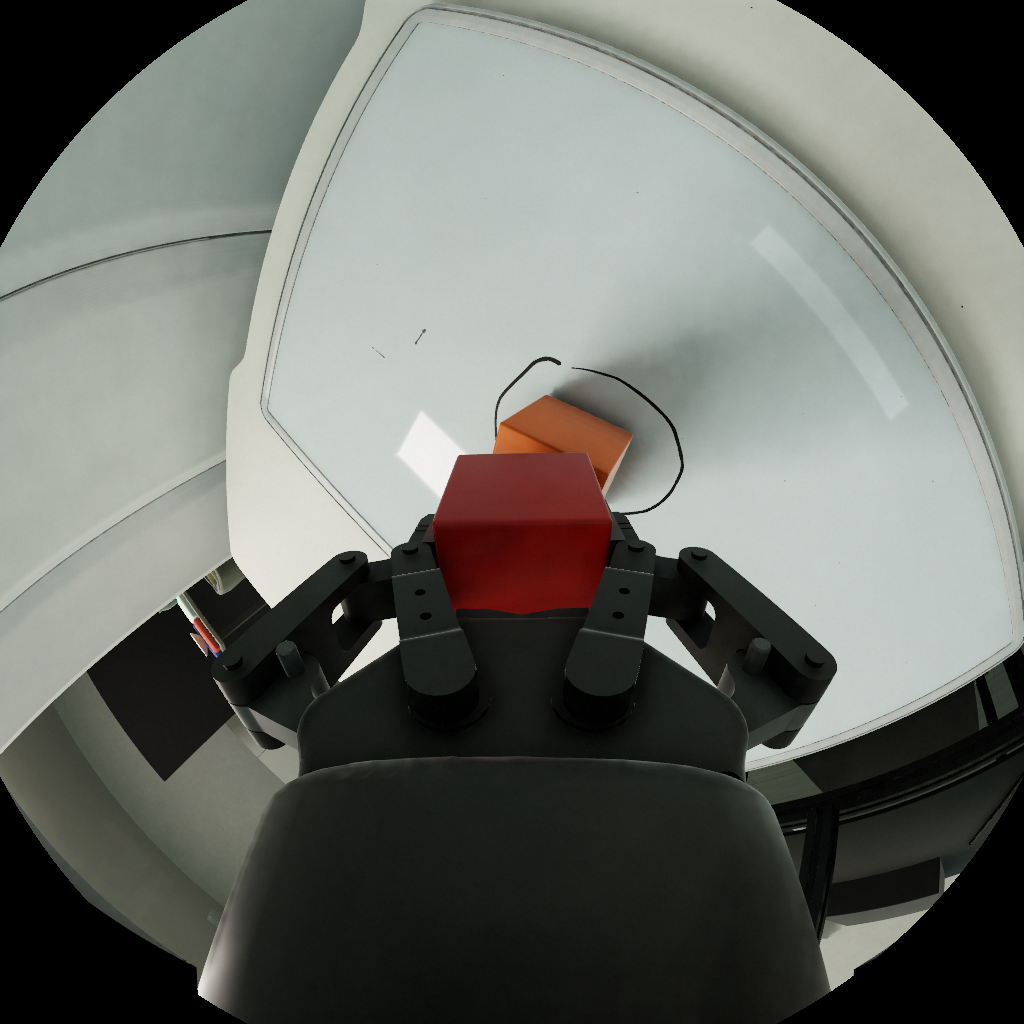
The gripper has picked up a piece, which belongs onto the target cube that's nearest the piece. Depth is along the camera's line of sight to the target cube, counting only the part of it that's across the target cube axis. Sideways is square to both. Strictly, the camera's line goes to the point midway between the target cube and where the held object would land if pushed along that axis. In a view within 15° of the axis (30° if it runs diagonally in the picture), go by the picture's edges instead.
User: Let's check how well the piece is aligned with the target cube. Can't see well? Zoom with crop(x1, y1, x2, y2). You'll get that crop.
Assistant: crop(380, 320, 710, 650)
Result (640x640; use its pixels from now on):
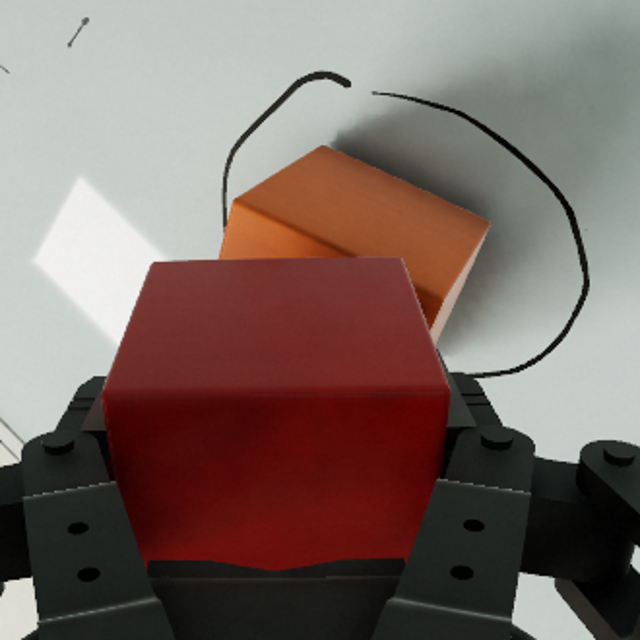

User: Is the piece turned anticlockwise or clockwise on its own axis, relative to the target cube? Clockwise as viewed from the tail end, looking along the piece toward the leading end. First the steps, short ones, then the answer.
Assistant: Across its leading end, its midline runs from [161, 367] to [396, 364]
Matched to the target cube, that would run from [163, 336] to [389, 395]
So it's rolled about 18° anticlockwise
=> anticlockwise

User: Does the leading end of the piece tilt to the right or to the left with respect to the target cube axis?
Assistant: left

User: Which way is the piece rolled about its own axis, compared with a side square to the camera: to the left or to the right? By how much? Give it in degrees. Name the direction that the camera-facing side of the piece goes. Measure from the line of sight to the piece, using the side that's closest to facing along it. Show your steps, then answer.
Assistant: Across its leading end, its midline runs from [161, 367] to [396, 364]
Square to the camera, that would run from [160, 365] to [396, 366]
So it's rolled about 1° to the left
=> left, 1 deg

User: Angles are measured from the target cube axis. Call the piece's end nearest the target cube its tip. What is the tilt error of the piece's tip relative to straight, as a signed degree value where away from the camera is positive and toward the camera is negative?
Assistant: +17°

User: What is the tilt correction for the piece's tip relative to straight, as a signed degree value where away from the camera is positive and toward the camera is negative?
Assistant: -17°

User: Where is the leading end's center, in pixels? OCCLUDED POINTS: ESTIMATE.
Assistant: [278, 366]

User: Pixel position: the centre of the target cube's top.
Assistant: [301, 339]

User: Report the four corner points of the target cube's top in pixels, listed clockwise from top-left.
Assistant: [231, 198], [443, 300], [363, 468], [187, 371]

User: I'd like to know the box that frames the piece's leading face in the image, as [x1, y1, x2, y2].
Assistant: [149, 255, 403, 461]

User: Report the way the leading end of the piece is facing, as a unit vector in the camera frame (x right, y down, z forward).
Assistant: [0.03, -0.51, 0.86]

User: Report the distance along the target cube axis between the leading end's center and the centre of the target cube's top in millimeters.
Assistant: 12.8 mm

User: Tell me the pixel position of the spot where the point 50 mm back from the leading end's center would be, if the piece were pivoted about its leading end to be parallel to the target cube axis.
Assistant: [145, 508]

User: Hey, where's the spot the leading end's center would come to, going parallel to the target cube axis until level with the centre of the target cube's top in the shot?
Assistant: [303, 339]
